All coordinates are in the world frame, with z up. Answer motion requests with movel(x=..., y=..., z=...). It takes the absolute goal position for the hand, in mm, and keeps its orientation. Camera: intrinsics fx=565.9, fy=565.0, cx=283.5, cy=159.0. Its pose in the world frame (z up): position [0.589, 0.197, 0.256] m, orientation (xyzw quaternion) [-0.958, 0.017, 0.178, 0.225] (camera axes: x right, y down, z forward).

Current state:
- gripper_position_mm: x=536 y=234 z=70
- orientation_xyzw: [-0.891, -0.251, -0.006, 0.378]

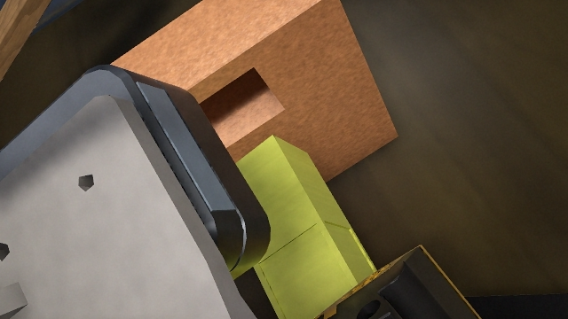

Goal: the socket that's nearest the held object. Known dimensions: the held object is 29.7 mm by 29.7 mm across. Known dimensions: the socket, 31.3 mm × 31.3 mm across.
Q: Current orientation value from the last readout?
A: [-0.891, -0.251, -0.006, 0.378]

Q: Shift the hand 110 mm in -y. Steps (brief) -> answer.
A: Now at x=536 y=234 z=70
Move by x=0 y=-110 z=0
x: 536 + 0 = 536
y: 234 - 110 = 124
z: 70 + 0 = 70
Answer: movel(x=536, y=124, z=70)

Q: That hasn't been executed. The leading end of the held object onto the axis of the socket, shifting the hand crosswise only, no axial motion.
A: movel(x=539, y=236, z=83)
